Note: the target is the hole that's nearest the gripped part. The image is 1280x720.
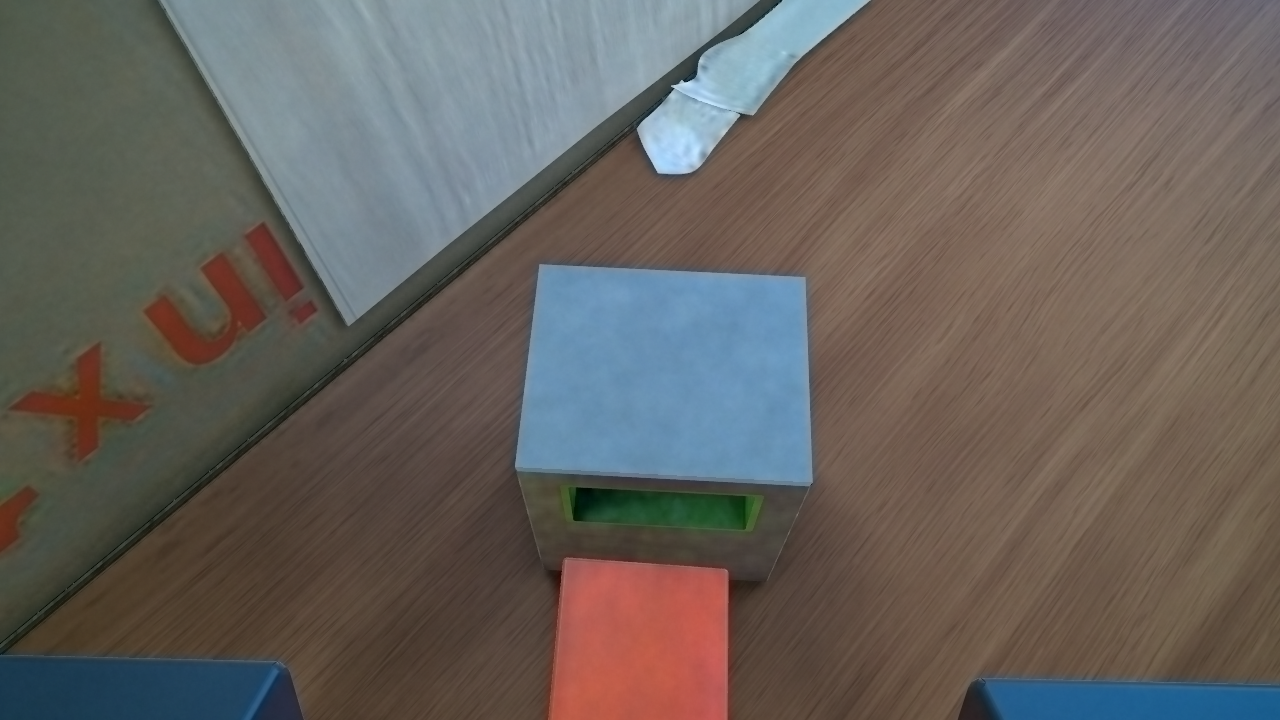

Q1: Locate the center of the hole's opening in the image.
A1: [660, 509]
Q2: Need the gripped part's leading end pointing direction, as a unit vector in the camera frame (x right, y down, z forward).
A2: [0.05, -0.87, 0.49]
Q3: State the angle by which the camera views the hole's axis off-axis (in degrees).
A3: 70.4°
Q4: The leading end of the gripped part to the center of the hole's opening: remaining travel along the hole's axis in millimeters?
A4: 13.1 mm
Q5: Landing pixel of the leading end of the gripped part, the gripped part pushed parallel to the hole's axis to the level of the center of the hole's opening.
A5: [646, 502]
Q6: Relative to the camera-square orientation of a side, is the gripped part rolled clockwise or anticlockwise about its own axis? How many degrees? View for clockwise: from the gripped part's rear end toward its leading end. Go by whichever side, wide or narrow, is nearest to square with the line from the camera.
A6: clockwise, 3.6°
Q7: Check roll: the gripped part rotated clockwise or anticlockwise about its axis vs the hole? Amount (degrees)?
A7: clockwise, 3.7°
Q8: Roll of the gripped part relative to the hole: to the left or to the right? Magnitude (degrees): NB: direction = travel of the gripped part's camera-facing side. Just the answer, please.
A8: right, 3.7°
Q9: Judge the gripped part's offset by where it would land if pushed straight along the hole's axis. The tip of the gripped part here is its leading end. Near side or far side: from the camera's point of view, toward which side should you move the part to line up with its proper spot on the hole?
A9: Far side
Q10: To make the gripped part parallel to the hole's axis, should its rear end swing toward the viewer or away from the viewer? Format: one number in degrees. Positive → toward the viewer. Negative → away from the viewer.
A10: -0.9
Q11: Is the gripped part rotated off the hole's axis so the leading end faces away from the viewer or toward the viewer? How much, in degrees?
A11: away, 0.9°
